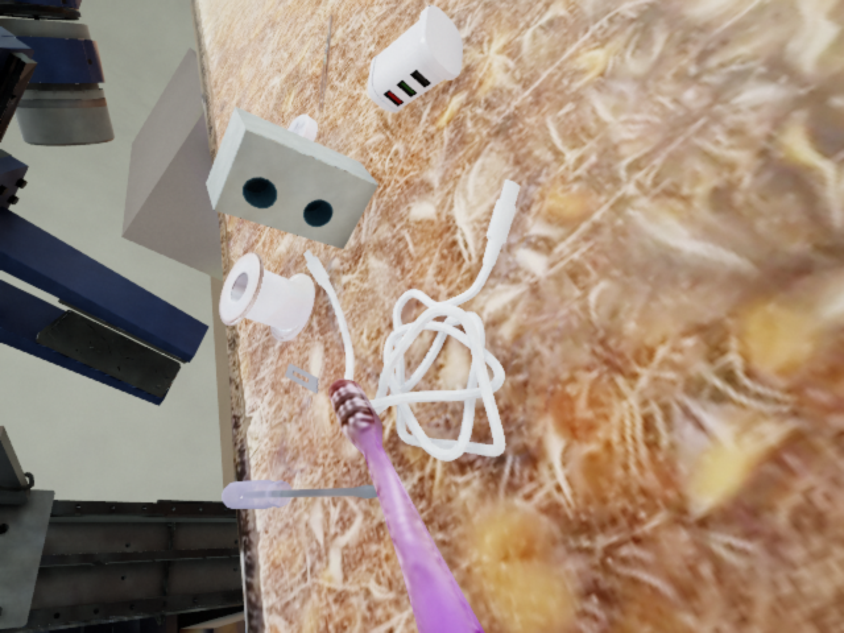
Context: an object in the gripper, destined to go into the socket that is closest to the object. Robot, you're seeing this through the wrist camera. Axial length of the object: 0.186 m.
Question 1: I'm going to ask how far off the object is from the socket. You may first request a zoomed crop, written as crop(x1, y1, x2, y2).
crop(0, 40, 470, 510)
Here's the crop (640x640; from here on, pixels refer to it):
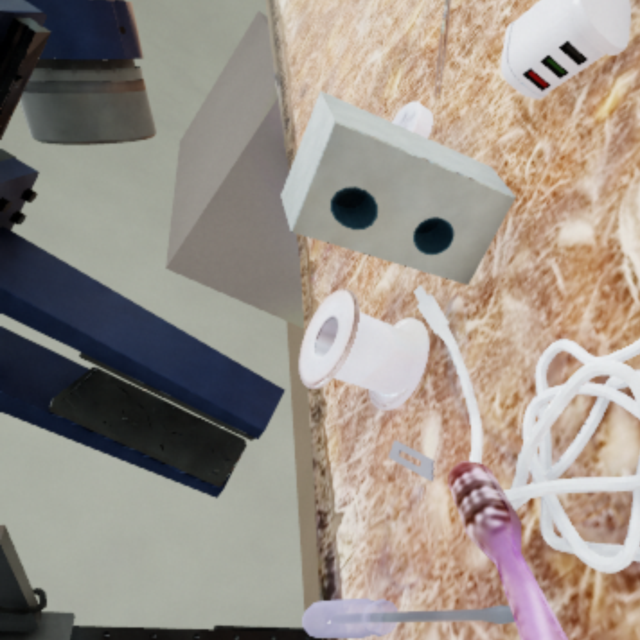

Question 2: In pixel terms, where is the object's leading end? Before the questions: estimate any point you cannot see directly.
(467, 470)

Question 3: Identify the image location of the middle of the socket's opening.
(354, 209)

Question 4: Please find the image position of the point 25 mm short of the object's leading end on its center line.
(492, 525)

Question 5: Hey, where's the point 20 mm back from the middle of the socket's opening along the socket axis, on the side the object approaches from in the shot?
(364, 231)

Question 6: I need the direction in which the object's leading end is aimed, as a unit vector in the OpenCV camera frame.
[-0.38, -0.43, 0.82]

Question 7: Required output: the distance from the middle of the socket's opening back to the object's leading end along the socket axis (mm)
155 mm

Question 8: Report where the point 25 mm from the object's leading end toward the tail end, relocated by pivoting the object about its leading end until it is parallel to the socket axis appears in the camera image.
(497, 540)

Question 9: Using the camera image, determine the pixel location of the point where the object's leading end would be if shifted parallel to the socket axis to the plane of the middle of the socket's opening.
(357, 216)

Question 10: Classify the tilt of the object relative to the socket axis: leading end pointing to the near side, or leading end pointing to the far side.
Far side

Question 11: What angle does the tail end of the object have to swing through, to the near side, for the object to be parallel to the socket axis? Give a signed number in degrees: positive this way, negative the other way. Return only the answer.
-14

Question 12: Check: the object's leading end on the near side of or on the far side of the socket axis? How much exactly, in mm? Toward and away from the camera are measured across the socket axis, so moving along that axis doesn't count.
Far side, 4 mm
